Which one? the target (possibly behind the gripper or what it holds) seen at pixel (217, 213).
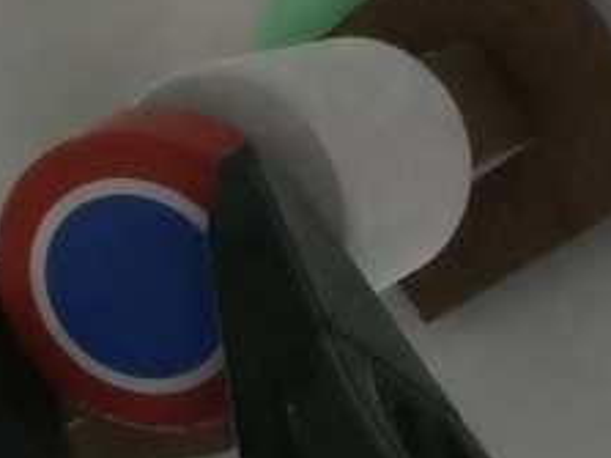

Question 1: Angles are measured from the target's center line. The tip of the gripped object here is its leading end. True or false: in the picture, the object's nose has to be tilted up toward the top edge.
False

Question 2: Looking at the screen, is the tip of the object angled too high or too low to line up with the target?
Too high

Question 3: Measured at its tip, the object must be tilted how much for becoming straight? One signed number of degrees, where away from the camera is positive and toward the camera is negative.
-9°

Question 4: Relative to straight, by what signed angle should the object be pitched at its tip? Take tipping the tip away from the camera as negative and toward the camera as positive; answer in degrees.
+9°

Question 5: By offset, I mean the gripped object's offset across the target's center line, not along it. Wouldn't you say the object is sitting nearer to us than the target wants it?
No

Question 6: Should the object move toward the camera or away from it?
toward

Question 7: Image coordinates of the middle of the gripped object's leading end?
x=171, y=250

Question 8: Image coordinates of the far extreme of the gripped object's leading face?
x=55, y=300

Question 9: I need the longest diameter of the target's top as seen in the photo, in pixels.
296 px

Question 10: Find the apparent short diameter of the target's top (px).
247 px

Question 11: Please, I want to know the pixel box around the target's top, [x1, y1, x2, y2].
[98, 66, 352, 354]

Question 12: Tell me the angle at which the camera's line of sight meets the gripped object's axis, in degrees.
30°

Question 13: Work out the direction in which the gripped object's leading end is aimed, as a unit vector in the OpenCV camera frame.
[0.38, -0.37, 0.85]

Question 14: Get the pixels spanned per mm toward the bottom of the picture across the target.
7.4

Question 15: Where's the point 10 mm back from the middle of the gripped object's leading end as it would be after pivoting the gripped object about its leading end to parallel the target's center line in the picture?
x=127, y=268
